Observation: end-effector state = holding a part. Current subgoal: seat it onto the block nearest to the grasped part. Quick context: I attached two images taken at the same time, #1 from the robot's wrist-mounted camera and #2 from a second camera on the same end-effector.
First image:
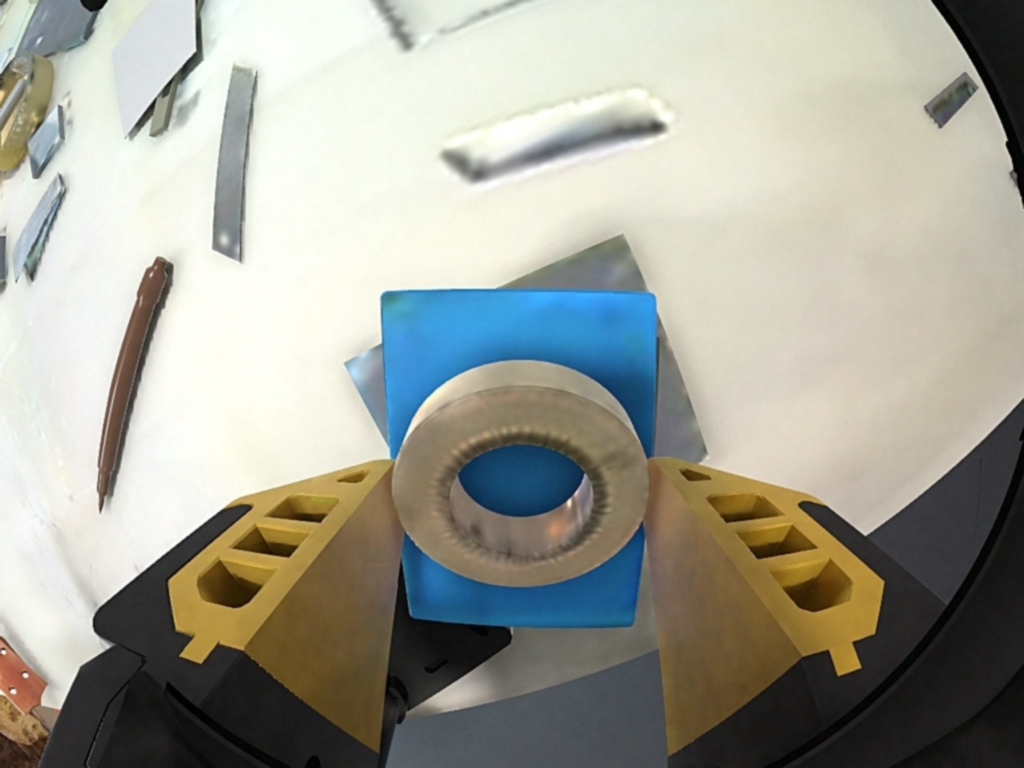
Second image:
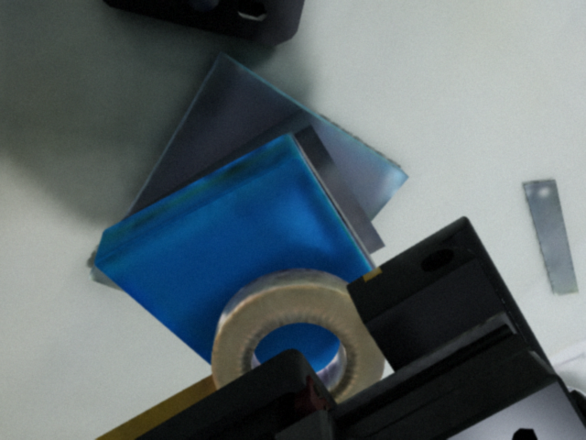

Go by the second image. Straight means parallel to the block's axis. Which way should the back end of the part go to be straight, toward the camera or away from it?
Away from the camera, by 13.3°.
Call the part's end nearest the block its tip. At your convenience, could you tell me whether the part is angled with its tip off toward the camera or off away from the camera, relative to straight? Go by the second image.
Away
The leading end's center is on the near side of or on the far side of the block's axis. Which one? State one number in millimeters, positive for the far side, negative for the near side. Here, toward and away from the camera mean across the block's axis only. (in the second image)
8
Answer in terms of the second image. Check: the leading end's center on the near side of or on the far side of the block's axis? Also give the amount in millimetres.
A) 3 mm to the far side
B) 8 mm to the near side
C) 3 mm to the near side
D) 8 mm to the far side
D
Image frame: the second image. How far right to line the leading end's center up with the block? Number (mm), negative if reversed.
-4
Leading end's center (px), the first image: x=521, y=468
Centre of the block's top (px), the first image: x=524, y=489
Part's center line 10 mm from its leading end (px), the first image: x=521, y=496
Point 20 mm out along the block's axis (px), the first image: x=526, y=528
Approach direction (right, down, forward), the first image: [0.00, -0.19, 0.98]
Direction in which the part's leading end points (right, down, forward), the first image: [0.01, -0.43, 0.91]
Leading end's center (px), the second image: x=296, y=341
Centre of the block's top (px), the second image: x=276, y=309
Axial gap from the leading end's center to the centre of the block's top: 8 mm
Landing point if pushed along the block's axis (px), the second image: x=291, y=323
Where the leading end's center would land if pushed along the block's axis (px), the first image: x=520, y=456
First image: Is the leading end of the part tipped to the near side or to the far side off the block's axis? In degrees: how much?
13.9 deg to the near side
